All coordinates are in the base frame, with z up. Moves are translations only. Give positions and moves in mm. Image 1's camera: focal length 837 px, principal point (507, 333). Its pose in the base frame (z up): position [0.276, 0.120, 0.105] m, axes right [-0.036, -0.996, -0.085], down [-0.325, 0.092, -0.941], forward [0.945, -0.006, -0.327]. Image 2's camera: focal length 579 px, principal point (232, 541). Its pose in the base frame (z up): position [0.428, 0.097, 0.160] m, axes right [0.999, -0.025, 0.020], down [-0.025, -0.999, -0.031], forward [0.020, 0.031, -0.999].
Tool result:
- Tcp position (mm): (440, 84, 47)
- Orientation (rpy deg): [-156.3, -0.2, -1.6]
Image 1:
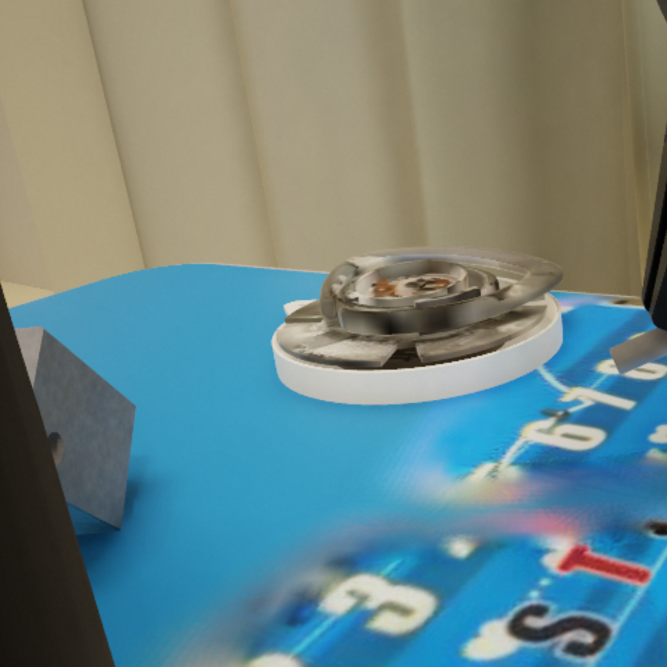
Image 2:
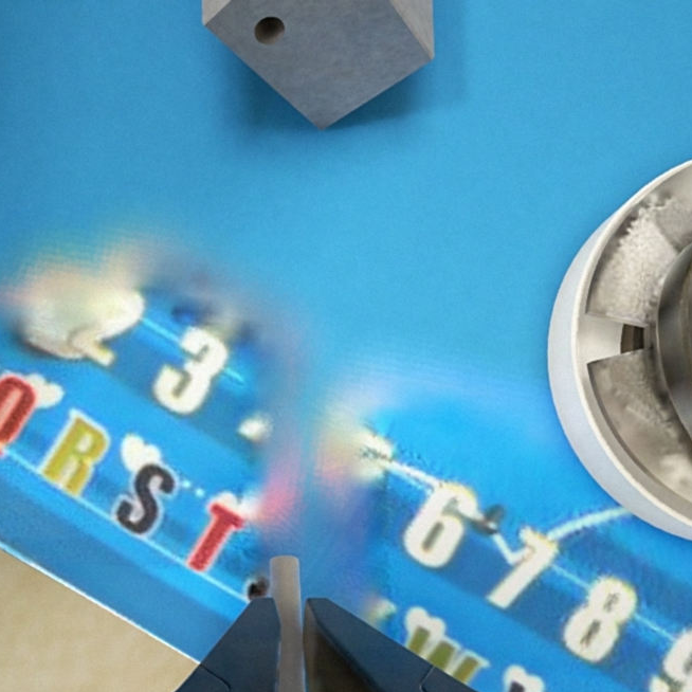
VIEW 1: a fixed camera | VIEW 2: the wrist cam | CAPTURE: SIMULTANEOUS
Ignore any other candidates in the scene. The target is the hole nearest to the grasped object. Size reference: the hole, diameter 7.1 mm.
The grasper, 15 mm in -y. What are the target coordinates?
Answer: (440, 69, 47)
